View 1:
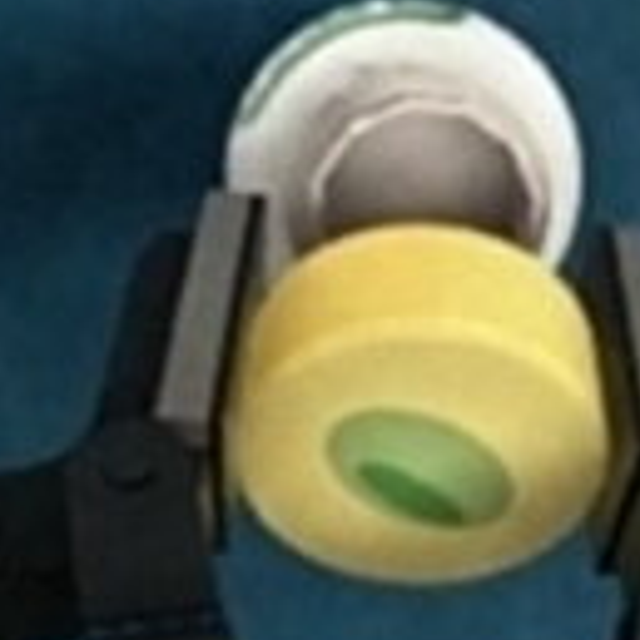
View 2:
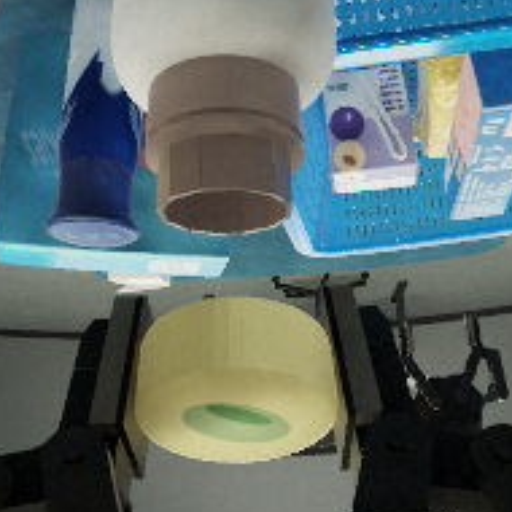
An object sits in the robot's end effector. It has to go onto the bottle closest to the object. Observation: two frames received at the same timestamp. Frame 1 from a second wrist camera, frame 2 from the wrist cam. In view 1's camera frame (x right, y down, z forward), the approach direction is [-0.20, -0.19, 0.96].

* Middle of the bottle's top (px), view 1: [425, 217]
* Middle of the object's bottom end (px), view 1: [420, 359]
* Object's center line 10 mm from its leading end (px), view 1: [420, 420]
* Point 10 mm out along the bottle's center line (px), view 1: [431, 228]
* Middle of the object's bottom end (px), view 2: [235, 352]
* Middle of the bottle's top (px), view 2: [225, 213]
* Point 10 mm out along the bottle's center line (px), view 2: [226, 251]
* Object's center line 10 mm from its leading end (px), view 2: [236, 391]
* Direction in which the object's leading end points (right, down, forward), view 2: [-0.03, -0.53, 0.85]
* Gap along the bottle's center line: 37 mm
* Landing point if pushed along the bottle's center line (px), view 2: [232, 196]
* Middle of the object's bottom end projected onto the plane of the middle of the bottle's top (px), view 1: [401, 296]
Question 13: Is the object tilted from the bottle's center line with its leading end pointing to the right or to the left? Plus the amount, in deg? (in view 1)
5° right
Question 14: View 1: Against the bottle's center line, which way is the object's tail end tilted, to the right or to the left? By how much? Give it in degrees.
5° left
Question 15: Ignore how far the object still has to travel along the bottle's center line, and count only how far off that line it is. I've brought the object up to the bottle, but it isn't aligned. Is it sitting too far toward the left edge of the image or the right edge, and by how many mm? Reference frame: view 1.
The left edge, 4 mm
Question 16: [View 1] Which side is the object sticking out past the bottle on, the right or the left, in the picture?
left
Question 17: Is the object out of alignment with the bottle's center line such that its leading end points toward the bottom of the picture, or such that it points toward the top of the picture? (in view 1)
Up
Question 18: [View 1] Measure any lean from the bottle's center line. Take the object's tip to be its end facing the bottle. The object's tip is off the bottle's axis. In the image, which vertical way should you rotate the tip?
Down
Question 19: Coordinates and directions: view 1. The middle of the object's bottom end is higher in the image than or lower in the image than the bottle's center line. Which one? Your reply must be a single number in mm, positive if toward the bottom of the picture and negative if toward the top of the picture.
+11
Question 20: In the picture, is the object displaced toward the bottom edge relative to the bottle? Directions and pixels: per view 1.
Yes
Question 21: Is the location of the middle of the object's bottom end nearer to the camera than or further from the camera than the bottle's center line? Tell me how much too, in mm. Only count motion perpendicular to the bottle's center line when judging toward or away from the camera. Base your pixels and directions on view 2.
12 mm nearer
